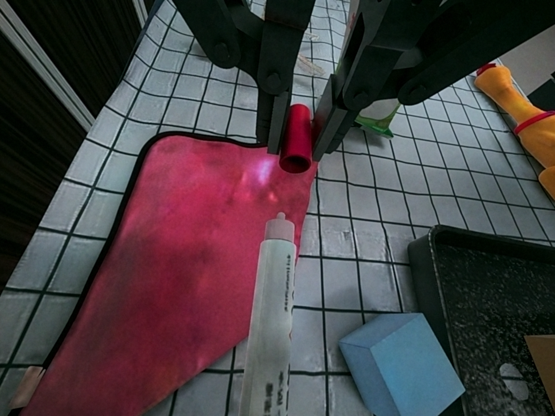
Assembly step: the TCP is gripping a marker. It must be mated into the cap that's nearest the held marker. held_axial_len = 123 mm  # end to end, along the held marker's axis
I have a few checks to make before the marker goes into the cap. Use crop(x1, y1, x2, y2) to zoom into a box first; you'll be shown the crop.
crop(190, 110, 390, 310)
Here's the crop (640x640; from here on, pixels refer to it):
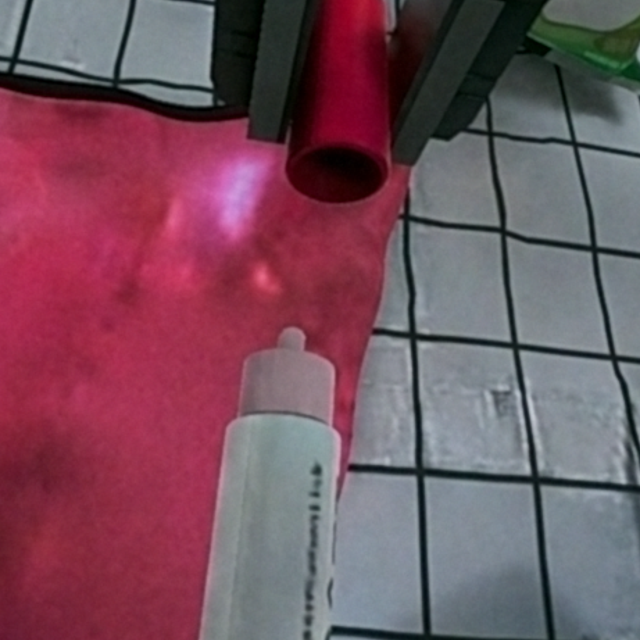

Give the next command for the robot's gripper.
Move the marker 4.9 mm right and 1.9 mm towards the camera. Then slide it straight in.
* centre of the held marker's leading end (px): [292, 328]
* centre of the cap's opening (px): [336, 176]
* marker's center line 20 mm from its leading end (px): [280, 467]
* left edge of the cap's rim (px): [292, 173]
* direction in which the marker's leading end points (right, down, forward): [0.09, -0.89, 0.45]
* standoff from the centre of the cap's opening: 25.7 mm
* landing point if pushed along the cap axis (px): [304, 181]
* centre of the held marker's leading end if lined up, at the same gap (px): [328, 325]
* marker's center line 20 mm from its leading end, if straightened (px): [281, 468]
